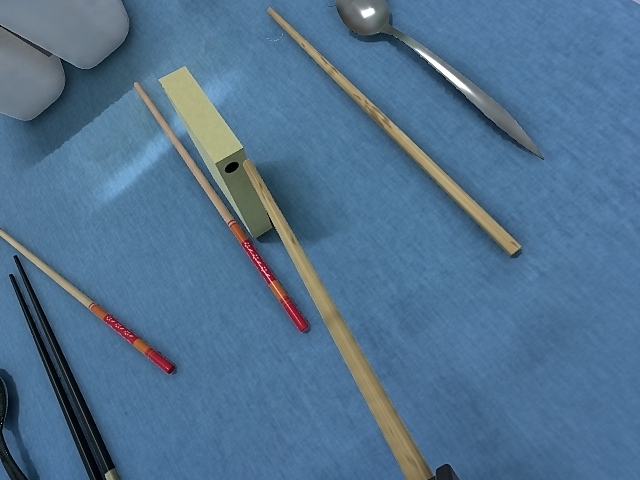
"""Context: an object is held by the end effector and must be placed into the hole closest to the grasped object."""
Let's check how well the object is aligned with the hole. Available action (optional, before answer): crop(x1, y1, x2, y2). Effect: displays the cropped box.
crop(200, 110, 320, 230)
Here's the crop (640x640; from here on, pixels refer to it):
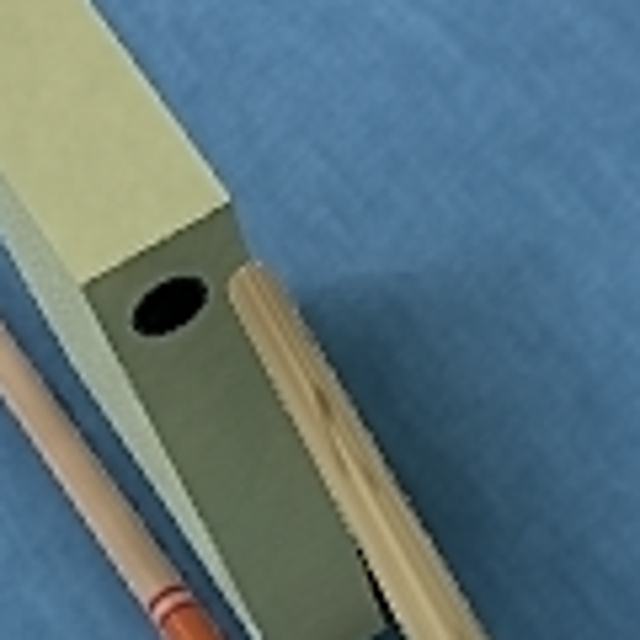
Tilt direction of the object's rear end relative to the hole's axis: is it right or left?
Left
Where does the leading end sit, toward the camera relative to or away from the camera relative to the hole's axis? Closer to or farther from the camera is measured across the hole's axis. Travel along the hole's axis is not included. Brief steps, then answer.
Leading end at [248, 278], hole at [169, 306]
Gap along the axis ≈ 7.8 mm
Pushed straight in, it lands at [199, 208]
Its miss has a component of 65.1 px toward the camera
Scale that way ≈ 7.4 px/mm
Offset = 65.1 / 7.4 = 8.8 mm
Answer: Toward
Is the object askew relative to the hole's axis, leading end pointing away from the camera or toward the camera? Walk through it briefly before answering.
If it were straight, the object would be seen about 57° from end-on
It's seen about 49° from end-on
Its rear end leans 57 - 49 = 8° toward the camera, so its leading end points away from the camera
Answer: Away
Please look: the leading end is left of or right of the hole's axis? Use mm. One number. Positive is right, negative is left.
6.4
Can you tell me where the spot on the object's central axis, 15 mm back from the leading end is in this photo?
[324, 416]
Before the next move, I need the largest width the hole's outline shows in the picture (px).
71 px
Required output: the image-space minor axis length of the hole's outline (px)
41 px
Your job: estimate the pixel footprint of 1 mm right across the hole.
12.2
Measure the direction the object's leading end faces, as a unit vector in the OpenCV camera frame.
[-0.46, -0.77, 0.44]
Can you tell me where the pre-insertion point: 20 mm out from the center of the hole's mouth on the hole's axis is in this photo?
[292, 485]
